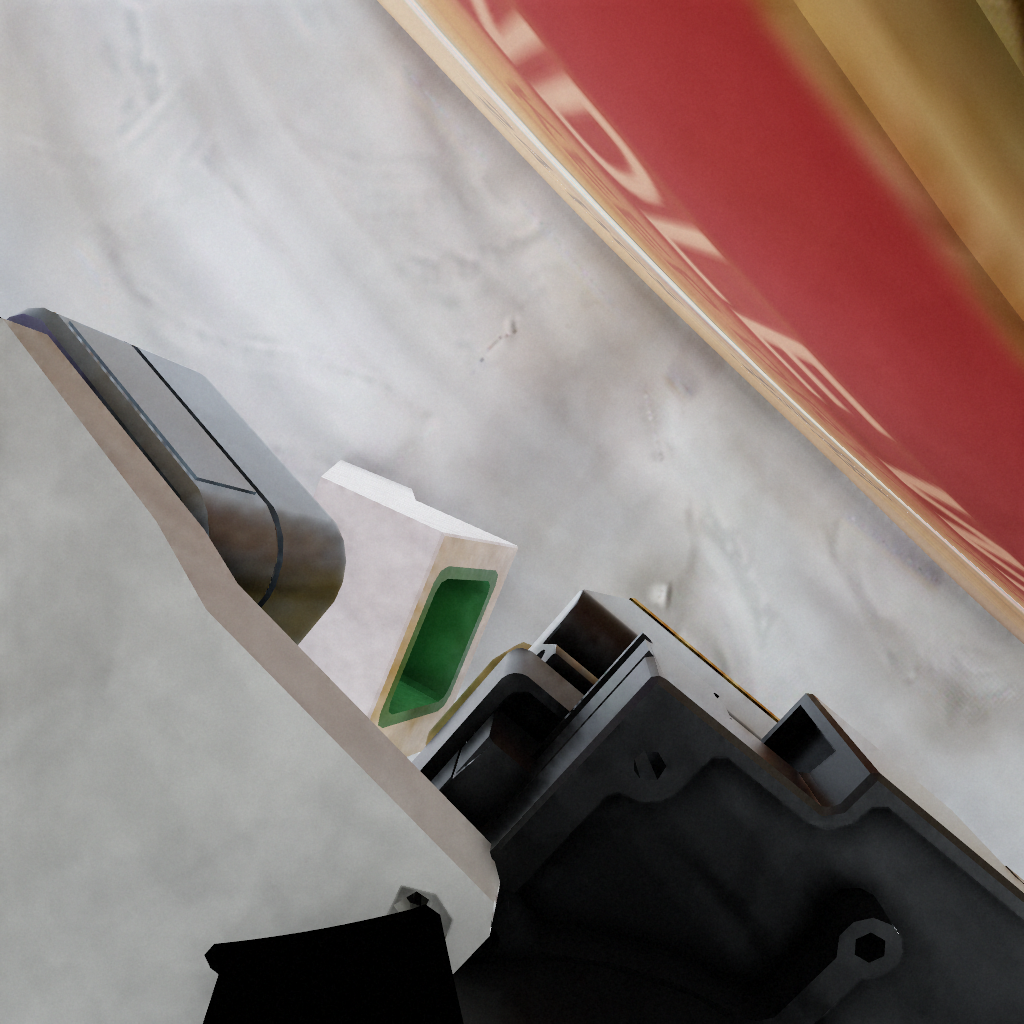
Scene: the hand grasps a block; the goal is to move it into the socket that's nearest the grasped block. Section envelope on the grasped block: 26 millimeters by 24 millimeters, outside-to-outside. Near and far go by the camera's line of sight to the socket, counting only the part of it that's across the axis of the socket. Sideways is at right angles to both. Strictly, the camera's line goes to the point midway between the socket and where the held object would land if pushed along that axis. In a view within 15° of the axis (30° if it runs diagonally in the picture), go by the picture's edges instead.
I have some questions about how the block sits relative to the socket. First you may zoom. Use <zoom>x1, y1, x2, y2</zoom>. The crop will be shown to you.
<zoom>300, 550, 600, 850</zoom>
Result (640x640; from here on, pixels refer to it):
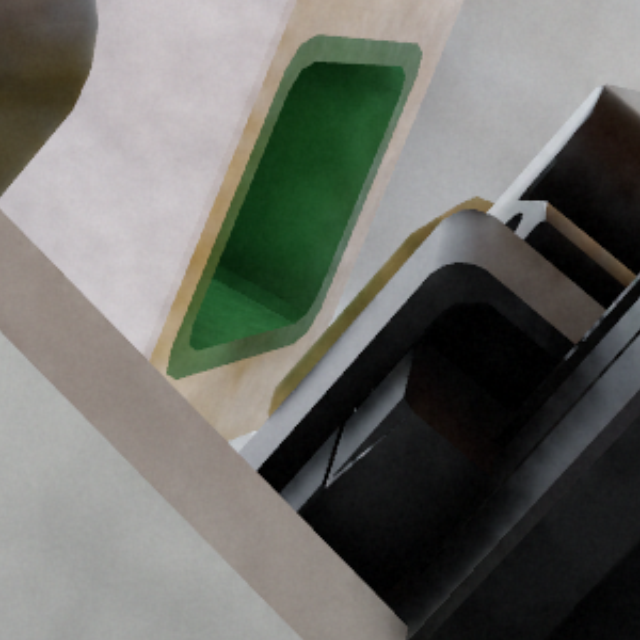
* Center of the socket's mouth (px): [304, 200]
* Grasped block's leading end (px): [369, 292]
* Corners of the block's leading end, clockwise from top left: [422, 217], [476, 185], [324, 356], [250, 412]
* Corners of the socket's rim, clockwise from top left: [301, 60], [412, 66], [307, 320], [180, 355]
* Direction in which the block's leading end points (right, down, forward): [-0.73, -0.66, 0.19]
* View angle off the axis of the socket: 68°
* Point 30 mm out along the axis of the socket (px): [583, 345]
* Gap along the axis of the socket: 7 mm
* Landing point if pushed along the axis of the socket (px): [311, 261]
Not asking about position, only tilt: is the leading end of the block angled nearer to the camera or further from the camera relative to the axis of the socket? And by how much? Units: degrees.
13° nearer
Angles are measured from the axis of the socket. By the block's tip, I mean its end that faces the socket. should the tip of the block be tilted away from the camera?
yes
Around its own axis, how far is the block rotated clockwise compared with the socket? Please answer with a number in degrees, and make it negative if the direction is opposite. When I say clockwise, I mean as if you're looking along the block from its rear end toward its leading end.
0
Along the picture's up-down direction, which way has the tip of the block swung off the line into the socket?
Upward
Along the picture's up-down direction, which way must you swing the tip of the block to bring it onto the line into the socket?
Downward
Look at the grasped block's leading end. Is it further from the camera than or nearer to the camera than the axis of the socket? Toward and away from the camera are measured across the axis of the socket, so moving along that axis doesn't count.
Further
